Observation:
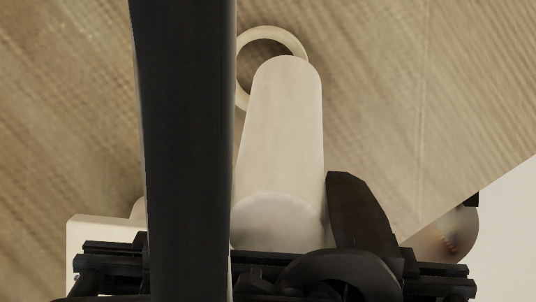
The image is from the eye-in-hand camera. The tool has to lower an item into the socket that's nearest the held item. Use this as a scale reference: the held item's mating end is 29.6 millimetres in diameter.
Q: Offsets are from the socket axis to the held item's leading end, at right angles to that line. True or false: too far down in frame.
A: True

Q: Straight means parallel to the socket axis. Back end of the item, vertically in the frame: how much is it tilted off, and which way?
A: 17°, down

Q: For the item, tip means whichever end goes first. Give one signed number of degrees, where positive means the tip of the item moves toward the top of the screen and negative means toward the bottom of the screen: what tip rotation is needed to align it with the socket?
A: -17

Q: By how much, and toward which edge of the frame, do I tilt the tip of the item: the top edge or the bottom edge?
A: 17° toward the bottom edge

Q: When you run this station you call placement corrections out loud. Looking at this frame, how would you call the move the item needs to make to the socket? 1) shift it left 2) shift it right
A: 1

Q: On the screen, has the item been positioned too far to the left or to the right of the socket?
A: It has been positioned too far to the right.
